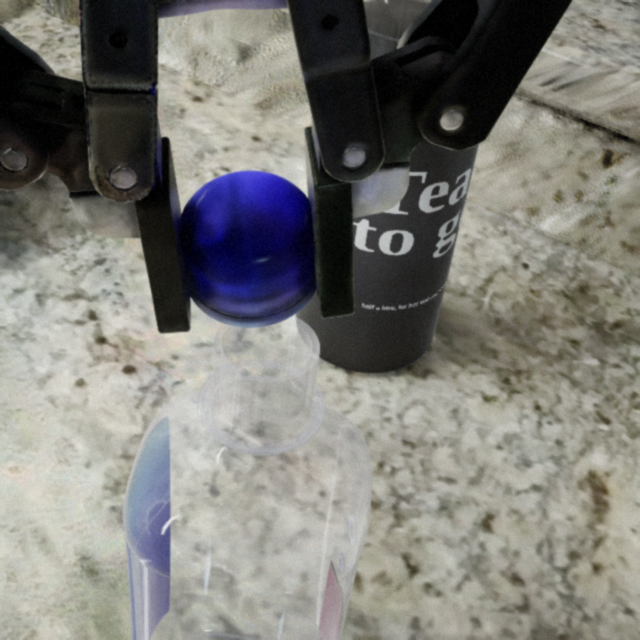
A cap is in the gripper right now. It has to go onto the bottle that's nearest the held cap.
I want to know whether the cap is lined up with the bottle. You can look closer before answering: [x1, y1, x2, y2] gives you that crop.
[90, 40, 440, 390]
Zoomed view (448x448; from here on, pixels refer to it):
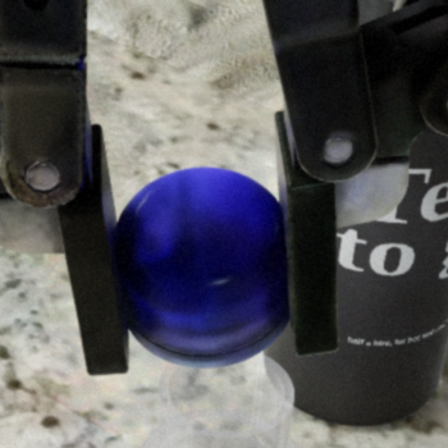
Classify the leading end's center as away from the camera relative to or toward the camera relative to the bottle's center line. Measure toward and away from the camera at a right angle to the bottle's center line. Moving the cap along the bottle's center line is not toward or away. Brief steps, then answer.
Leading end at (208, 296), bottle at (226, 389)
Gap along the axis ≈ 19.3 mm
Pushed straight on, it lands at (203, 376)
Its miss has a component of 10.8 px away from the camera
Scale that way ≈ 3.65 px/mm
Offset = 10.8 / 3.65 = 3.0 mm
=> Away
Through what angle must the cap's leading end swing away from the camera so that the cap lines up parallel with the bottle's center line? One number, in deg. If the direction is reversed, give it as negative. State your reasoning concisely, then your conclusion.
Leading end at (208, 296)
20 mm back along its center line: (200, 224)
If it were straight, that would be at (214, 203)
The difference has a component of 18.6 px toward the camera
At about 3.52 px/mm, that's 18.6 / 3.52 = 5.3 mm
Its top leans asin(5.3 / 20) = 15° that way, so its leading end points away from the camera
=> -15
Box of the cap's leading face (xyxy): [121, 229, 294, 369]
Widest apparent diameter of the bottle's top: 136 px
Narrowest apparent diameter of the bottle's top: 93 px
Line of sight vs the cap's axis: 36°
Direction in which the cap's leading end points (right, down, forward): [0.01, 0.55, 0.84]
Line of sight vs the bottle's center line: 47°
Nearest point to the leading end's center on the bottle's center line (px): (233, 309)
